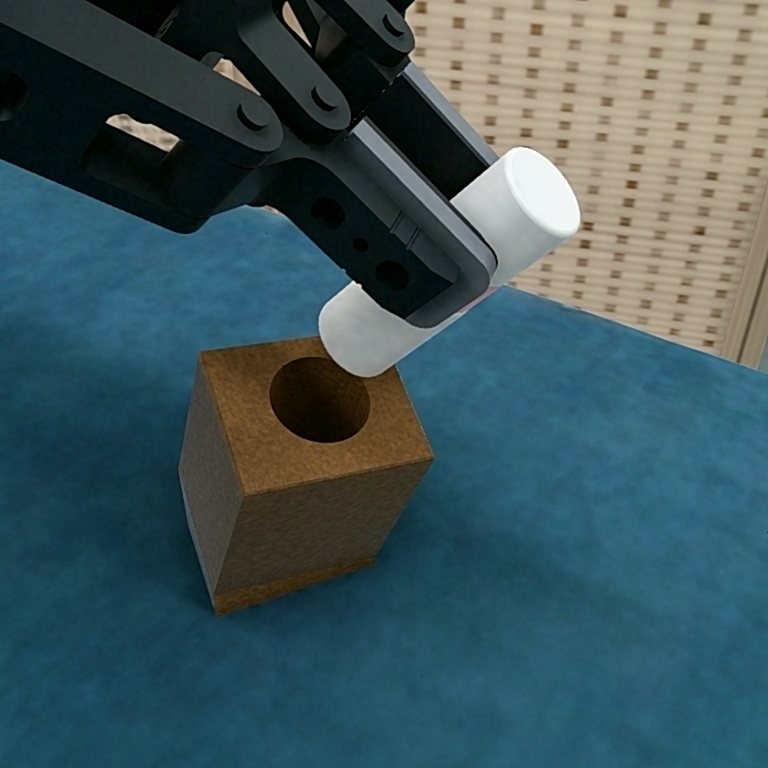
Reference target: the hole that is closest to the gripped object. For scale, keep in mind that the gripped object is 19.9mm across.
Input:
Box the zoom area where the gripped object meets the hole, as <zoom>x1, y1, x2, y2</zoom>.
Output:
<zoom>140, 30, 600, 490</zoom>
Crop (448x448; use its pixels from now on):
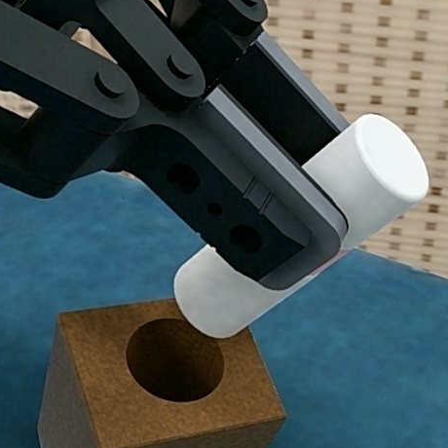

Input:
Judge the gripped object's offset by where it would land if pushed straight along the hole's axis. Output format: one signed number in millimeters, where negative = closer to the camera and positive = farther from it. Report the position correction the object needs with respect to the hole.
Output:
-11.4

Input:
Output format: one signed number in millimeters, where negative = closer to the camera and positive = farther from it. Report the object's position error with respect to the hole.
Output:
11.4

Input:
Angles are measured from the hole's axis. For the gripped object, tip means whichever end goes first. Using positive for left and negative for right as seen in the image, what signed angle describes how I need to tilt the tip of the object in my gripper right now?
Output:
-23°

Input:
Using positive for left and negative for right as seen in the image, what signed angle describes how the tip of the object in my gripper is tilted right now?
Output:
23°

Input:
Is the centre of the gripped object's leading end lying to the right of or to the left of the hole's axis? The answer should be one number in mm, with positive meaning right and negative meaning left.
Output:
2.0

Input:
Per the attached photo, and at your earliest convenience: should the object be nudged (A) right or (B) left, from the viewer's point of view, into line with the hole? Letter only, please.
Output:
B
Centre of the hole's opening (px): [175, 359]
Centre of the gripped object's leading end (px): [207, 301]
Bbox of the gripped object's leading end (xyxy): [171, 263, 240, 339]
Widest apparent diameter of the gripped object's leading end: 86 px
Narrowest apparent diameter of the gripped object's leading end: 56 px
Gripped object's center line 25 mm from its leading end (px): [276, 247]
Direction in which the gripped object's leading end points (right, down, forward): [-0.62, 0.43, 0.66]

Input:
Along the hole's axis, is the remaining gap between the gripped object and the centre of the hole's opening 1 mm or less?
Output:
No
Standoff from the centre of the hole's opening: 10.1 mm
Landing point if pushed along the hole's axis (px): [197, 326]
